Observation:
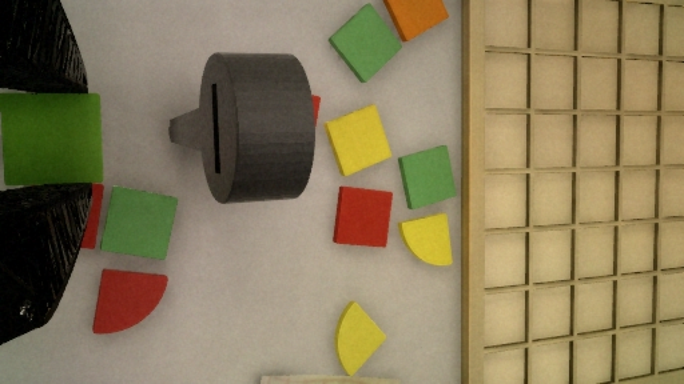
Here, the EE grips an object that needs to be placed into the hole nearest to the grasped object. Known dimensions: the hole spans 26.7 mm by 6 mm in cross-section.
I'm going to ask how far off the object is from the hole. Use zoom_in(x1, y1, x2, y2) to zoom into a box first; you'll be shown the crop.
zoom_in(0, 10, 300, 310)
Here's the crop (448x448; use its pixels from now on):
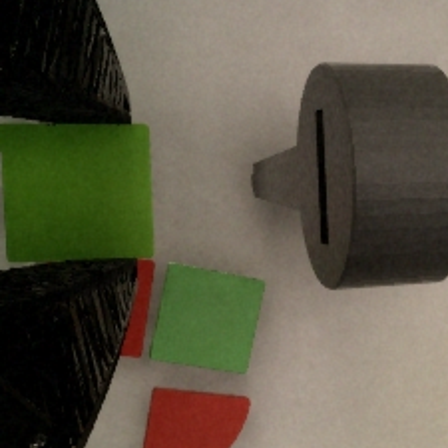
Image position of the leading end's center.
(151, 191)
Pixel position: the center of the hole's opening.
(321, 177)
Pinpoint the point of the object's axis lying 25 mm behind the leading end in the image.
(6, 193)
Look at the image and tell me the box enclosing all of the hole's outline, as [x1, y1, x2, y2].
[315, 108, 328, 245]
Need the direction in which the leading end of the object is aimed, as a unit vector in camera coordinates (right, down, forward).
[0.95, -0.04, 0.29]
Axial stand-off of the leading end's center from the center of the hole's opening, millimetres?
32 mm
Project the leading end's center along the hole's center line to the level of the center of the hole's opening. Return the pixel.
(320, 186)
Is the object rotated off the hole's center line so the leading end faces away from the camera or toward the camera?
Toward
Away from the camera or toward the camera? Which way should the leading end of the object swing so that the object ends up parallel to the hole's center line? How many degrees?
Away, 7°
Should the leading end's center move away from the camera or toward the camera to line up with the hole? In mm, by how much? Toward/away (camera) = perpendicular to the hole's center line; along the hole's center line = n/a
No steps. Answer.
Toward, 2 mm
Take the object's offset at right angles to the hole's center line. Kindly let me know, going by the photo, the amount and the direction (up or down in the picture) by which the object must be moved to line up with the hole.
Up, 2 mm
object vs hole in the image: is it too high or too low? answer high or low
low
